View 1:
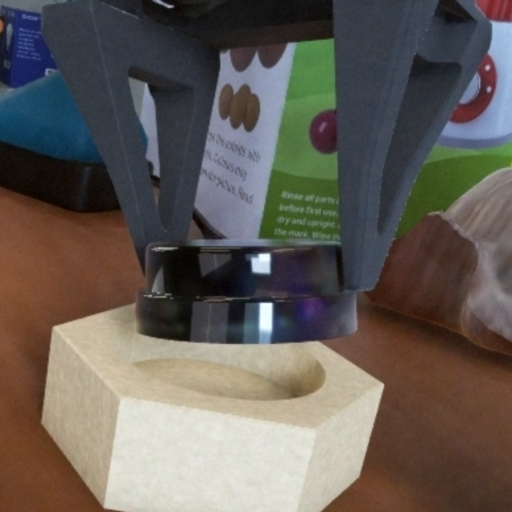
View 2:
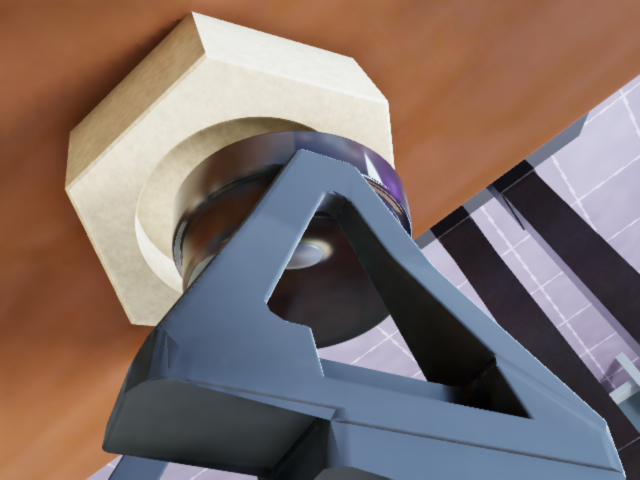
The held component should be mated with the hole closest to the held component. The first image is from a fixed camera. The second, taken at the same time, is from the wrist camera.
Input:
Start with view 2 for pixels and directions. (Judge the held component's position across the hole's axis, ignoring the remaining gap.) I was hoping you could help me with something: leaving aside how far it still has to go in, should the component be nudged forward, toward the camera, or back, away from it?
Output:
back

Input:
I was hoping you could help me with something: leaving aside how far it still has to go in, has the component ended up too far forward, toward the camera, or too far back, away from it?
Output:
forward

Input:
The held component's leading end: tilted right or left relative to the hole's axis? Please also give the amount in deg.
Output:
Right, 12°

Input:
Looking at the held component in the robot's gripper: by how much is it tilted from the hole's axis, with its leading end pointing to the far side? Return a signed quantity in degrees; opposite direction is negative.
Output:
-10
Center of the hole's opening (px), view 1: [220, 354]
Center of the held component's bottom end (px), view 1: [244, 327]
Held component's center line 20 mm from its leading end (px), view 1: [245, 255]
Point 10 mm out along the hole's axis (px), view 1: [226, 322]
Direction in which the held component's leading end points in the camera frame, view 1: [0.00, 0.98, 0.19]
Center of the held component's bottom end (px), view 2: [291, 222]
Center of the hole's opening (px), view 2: [252, 220]
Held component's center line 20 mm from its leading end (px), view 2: [296, 282]
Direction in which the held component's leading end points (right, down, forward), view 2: [-0.10, -0.75, 0.65]
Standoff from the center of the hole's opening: 12.6 mm
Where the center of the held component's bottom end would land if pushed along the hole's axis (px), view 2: [281, 197]
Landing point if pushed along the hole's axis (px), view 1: [236, 368]

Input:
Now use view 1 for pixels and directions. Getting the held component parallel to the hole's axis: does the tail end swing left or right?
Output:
Right

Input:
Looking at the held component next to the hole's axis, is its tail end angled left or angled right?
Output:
Left

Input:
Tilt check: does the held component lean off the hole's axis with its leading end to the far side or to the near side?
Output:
Near side

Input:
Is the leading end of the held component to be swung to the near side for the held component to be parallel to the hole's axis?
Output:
No
